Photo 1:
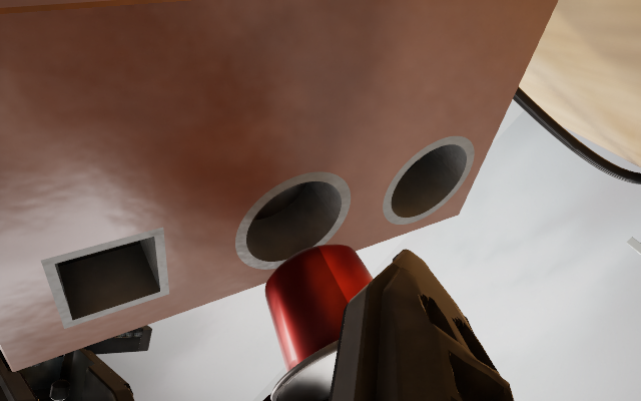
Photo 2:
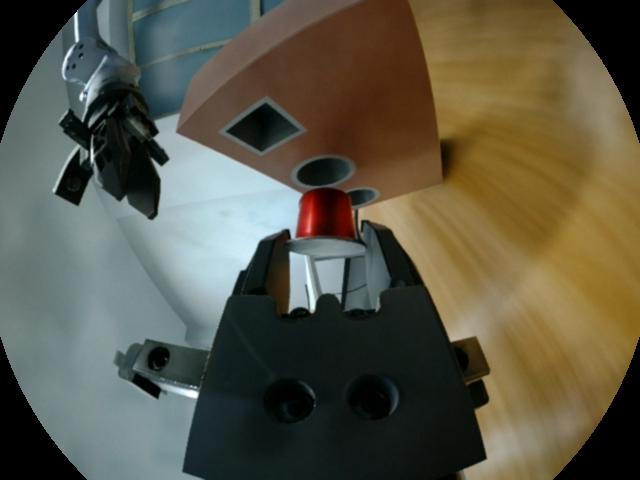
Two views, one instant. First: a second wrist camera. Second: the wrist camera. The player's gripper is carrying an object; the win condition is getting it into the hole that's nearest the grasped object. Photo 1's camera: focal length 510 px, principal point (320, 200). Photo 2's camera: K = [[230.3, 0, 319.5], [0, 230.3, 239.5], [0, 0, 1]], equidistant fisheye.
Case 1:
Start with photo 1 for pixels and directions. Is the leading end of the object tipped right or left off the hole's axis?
Right
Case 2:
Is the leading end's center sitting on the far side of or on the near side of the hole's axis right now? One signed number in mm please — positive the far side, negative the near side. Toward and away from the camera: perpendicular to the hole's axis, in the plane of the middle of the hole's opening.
-3.4
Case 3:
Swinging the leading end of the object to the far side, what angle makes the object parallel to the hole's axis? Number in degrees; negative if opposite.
5
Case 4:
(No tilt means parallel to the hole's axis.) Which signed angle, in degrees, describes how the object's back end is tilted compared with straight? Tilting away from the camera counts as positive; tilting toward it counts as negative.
+5°
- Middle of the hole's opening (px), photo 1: (295, 223)
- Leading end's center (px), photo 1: (304, 260)
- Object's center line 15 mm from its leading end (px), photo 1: (329, 314)
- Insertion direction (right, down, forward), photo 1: [-0.49, -0.64, 0.59]
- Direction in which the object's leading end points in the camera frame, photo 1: [-0.39, -0.76, 0.52]
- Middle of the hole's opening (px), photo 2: (323, 173)
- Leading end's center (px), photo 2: (325, 191)
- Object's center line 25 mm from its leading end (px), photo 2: (325, 242)
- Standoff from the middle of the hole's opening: 12.9 mm
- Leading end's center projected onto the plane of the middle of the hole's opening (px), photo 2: (321, 169)
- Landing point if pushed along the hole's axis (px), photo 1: (281, 224)
